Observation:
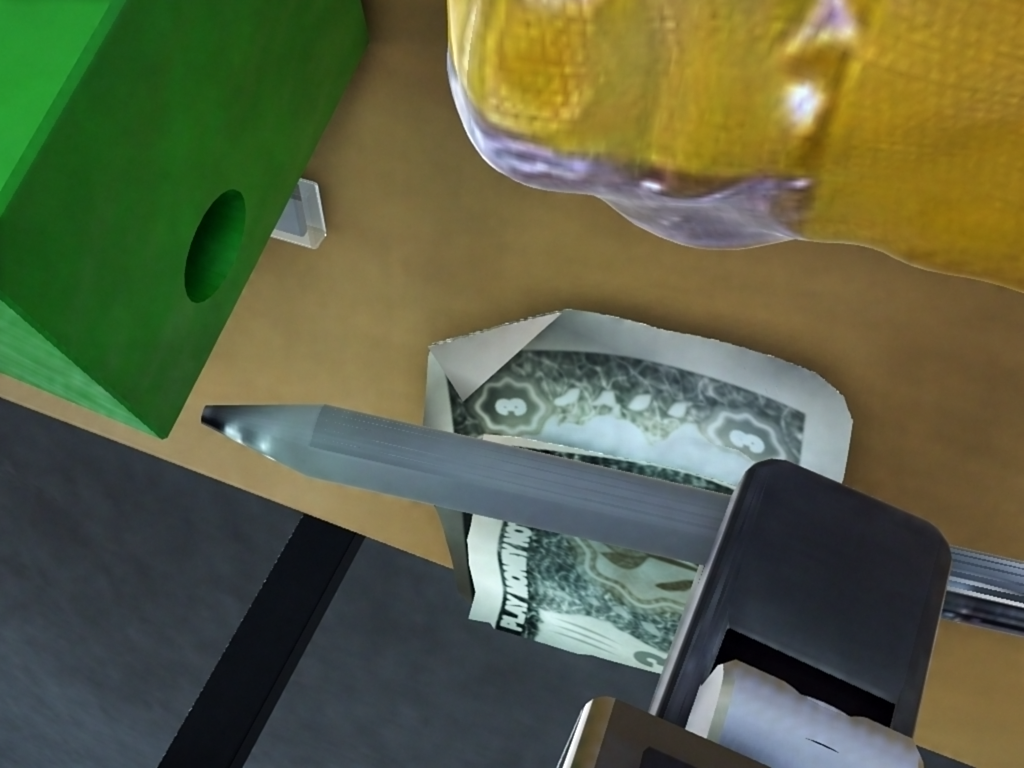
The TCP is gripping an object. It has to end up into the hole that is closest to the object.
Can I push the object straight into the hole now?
Not yet. Tilt the object's tail end 9° toward the bottom of the picture and 6° to the near side, pivoting on its leading end. Move the object 17 mm toward the top of the picture and 10 mm to the far side. Then guide it straight in.

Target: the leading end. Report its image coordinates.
(203, 414)

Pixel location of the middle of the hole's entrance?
(216, 246)

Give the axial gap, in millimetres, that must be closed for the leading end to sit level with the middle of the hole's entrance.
10 mm

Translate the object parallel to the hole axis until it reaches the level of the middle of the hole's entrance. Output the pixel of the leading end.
(120, 380)

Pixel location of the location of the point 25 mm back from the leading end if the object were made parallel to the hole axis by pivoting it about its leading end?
(425, 505)

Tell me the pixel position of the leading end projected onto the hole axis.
(294, 277)
